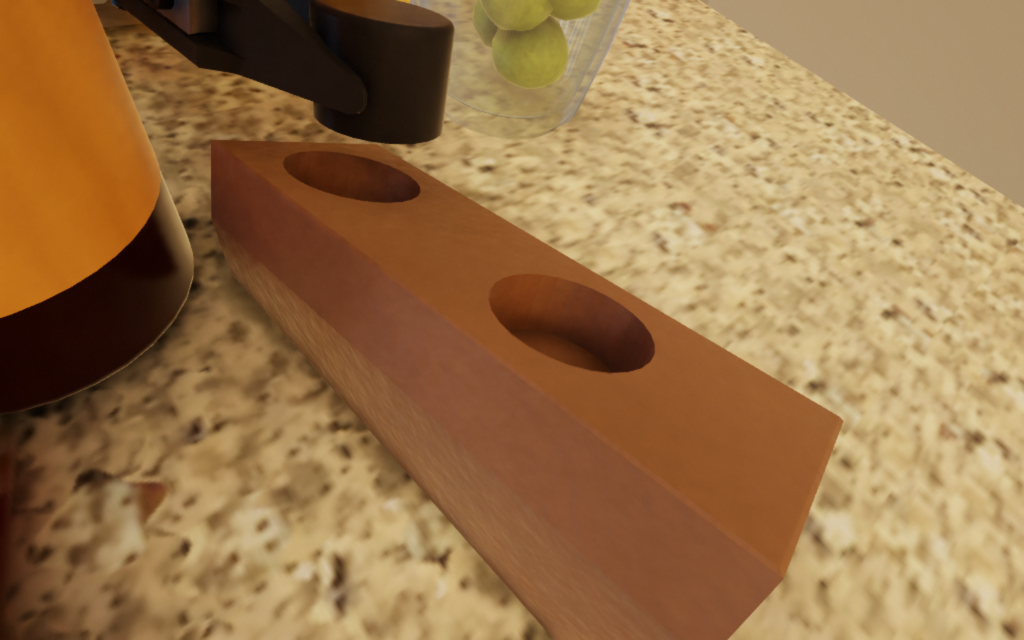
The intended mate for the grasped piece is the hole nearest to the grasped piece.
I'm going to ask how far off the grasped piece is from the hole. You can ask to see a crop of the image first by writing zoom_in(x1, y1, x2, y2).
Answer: zoom_in(230, 0, 510, 280)
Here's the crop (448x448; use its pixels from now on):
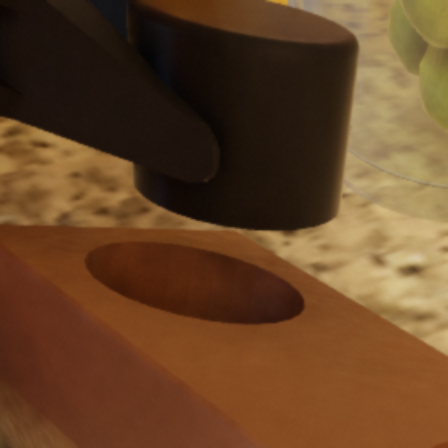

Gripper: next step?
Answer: Tilt the grasped piece's rear end 6° right and 6° to the far side, pivoting on its leading end. Shift the grasped piece 4 mm left and 4 mm to the near side. Then push it straight in.
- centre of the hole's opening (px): [199, 280]
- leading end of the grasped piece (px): [239, 190]
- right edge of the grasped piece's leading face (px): [340, 205]
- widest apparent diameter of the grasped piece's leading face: 209 px
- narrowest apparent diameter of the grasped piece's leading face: 69 px
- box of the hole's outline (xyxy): [85, 241, 304, 324]
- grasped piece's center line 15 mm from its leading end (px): [244, 85]
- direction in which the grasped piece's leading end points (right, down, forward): [-0.20, 0.77, 0.61]
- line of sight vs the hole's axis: 72°
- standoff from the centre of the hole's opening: 14 mm
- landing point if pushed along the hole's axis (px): [226, 278]
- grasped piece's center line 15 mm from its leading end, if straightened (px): [256, 85]
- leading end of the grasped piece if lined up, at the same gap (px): [212, 189]
